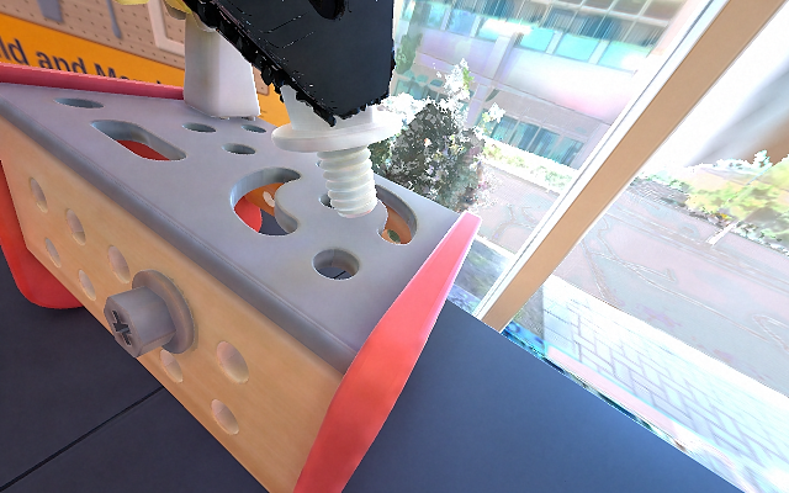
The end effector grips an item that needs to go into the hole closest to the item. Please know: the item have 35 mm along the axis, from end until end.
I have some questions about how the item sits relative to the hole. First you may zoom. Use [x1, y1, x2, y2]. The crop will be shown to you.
[210, 100, 490, 380]
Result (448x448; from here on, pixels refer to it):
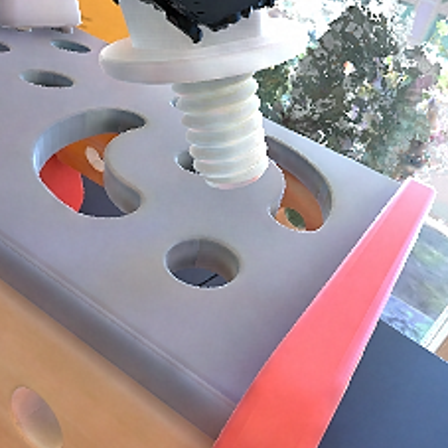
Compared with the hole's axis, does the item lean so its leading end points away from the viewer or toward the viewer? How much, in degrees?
3° away
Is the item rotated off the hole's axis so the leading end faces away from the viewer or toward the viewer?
Away
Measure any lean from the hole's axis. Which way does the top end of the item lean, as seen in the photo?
Left
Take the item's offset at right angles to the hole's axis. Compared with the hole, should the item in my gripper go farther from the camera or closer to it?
It should go closer to the camera.
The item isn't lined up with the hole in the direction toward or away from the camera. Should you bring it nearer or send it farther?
Nearer
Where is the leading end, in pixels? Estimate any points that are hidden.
(236, 173)
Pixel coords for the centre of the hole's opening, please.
(204, 260)
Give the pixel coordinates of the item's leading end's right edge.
(268, 171)
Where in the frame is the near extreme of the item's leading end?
(233, 191)
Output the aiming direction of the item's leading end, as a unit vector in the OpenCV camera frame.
[0.08, 0.79, 0.61]
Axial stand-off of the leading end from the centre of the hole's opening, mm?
18 mm
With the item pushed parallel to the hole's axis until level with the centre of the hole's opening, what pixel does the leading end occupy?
(219, 242)
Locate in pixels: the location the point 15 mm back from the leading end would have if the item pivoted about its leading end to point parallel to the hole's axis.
(252, 103)
